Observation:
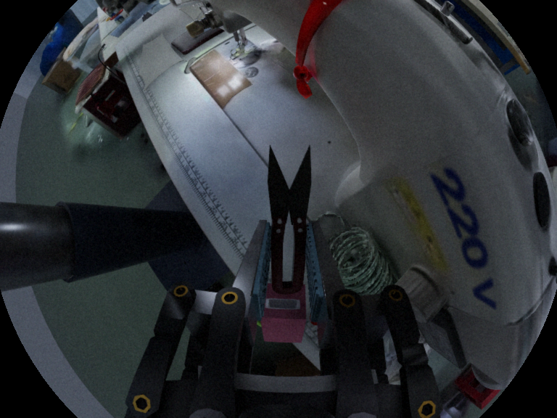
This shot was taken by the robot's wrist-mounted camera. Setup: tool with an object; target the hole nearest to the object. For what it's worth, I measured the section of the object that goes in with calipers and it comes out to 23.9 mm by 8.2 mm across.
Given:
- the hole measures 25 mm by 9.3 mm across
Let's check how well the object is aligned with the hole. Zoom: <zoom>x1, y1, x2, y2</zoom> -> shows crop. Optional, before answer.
<zoom>240, 200, 370, 330</zoom>
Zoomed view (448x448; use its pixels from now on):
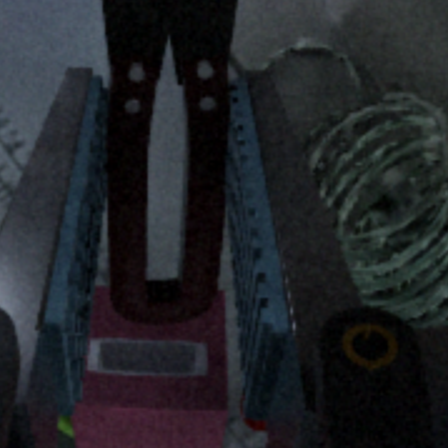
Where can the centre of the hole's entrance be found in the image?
[147, 357]
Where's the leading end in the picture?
[161, 313]
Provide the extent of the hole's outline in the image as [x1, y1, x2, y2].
[96, 340, 196, 373]
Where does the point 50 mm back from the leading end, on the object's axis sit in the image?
[166, 139]
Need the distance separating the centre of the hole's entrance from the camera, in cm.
18.2 cm
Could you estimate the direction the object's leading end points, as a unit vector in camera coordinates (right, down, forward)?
[0.00, 0.91, 0.42]
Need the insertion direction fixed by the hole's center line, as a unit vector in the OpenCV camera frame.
[0.01, 0.87, 0.49]
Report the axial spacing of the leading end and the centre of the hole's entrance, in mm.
20 mm
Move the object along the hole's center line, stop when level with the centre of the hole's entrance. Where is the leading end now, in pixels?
[160, 358]
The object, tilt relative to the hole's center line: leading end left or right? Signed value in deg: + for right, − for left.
-0.3
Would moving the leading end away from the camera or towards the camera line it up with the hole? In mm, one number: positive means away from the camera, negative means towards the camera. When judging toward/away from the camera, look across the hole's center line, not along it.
0
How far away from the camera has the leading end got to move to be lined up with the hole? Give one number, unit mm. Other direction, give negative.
0
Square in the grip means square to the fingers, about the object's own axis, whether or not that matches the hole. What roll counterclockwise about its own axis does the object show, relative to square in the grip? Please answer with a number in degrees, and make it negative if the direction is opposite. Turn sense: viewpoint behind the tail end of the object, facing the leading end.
5.8
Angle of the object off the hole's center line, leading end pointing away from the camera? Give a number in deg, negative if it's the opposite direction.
-4.5
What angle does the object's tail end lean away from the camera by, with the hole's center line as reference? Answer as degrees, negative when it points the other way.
4.5
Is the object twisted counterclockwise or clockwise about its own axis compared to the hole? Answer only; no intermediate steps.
counterclockwise
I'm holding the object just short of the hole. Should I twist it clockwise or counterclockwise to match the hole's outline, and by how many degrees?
Clockwise, 6.9 degrees.
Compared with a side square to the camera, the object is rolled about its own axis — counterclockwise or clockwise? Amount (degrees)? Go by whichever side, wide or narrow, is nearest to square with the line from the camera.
counterclockwise, 6.3 deg
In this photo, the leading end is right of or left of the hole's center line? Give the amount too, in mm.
right, 3 mm
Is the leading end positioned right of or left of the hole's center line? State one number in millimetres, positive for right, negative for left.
3
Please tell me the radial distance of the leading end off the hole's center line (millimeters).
3 mm
